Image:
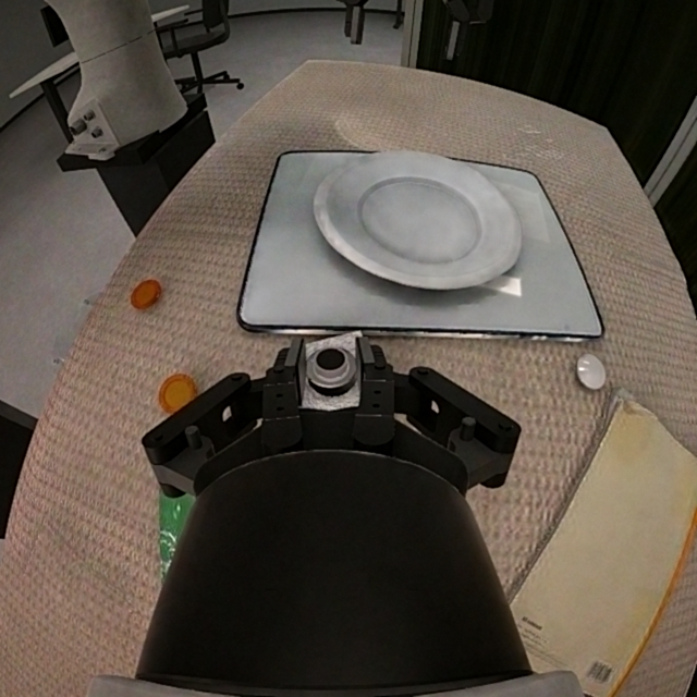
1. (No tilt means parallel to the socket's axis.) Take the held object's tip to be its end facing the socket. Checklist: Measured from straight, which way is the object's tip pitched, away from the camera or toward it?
The tip is pitched 17° toward the camera.

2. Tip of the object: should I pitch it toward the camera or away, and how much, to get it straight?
Away, 17°

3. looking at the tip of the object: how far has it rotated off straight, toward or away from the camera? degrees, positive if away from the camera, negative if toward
-17°
